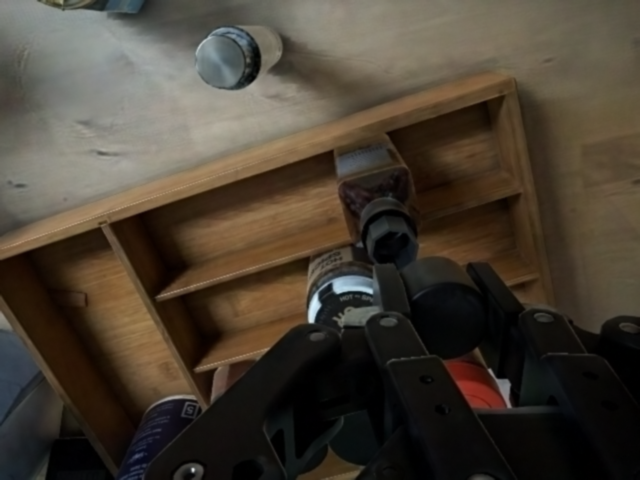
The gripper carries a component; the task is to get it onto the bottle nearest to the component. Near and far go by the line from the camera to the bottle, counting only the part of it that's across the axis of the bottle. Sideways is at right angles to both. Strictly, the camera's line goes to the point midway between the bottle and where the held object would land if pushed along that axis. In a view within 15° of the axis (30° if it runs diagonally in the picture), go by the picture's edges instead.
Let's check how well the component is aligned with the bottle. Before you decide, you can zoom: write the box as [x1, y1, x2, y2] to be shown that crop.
[340, 170, 530, 360]
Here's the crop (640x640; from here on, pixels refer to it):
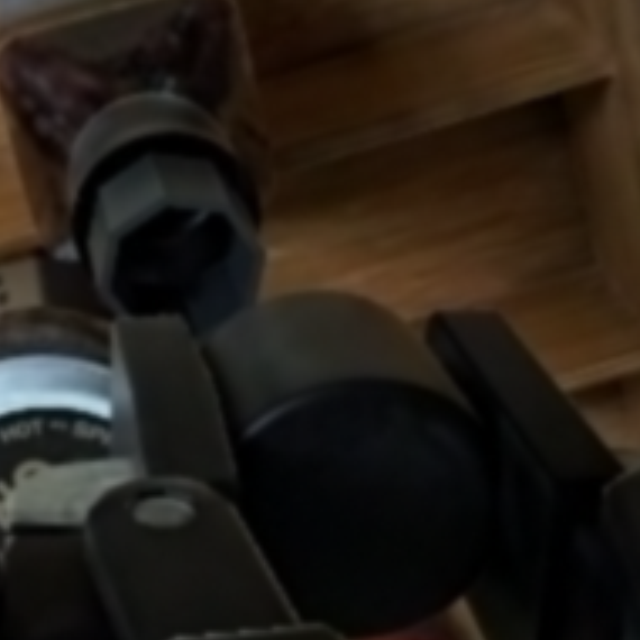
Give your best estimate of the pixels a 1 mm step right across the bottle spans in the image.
7.9
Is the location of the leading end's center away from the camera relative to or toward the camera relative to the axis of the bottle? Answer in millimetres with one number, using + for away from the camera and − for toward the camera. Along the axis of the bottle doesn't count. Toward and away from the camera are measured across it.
-4.3
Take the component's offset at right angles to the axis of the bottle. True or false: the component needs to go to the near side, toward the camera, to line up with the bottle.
False
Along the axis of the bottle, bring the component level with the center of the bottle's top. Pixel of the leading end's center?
(230, 222)
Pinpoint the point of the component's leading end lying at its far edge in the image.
(347, 513)
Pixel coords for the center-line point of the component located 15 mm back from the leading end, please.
(343, 486)
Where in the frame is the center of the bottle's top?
(182, 273)
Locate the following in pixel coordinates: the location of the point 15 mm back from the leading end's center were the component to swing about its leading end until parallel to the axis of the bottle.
(342, 488)
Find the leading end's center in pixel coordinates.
(309, 409)
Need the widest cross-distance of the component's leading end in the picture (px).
264
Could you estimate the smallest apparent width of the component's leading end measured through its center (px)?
227
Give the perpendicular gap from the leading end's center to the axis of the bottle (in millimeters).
8.9
